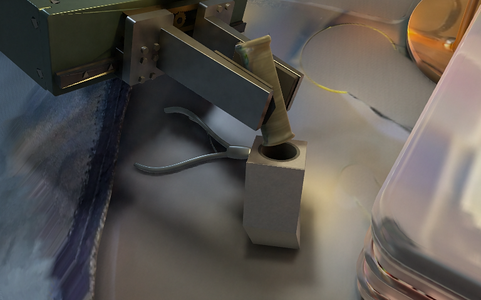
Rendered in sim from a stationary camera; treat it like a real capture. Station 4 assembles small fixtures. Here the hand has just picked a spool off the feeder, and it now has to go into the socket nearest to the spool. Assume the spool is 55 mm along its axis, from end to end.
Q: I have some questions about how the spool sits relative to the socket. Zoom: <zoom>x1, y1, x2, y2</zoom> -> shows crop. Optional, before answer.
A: <zoom>210, 0, 410, 200</zoom>
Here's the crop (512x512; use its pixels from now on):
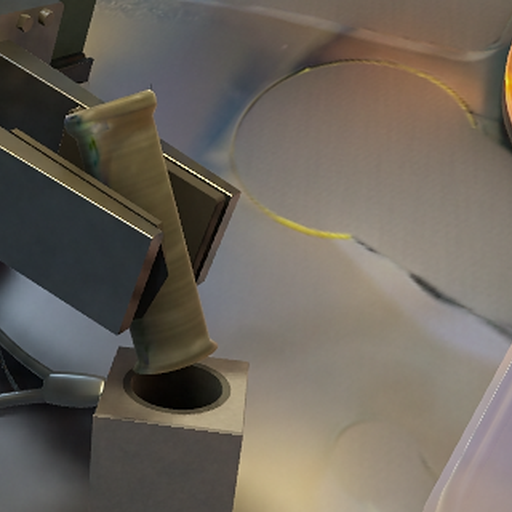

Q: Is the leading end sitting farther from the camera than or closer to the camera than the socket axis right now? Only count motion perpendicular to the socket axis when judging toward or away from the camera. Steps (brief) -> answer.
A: Leading end at [175, 356], socket at [176, 385]
Gap along the axis ≈ 8.3 mm
Pushed straight in, it lands at [172, 390]
Its miss has a component of 5.7 px closer to the camera
Scale that way ≈ 2.11 px/mm
Offset = 5.7 / 2.11 = 2.7 mm
Final answer: closer

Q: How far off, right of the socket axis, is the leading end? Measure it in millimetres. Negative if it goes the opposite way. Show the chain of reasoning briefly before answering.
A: Leading end at [175, 356], socket at [176, 385]
Gap along the axis ≈ 8.3 mm
Pushed straight in, it lands at [172, 390]
Its miss has a component of 3.9 px left
Scale that way ≈ 4.54 px/mm
Offset = 3.9 / 4.54 = 0.9 mm
Final answer: -0.9

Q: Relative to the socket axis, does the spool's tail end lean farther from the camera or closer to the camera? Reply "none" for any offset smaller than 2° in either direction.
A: farther

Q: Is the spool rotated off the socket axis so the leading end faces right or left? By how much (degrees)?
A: 21° right

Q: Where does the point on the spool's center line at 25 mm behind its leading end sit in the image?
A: [143, 245]

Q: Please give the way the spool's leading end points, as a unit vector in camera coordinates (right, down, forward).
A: [0.29, 0.92, 0.25]

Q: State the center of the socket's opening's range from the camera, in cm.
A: 22.0 cm
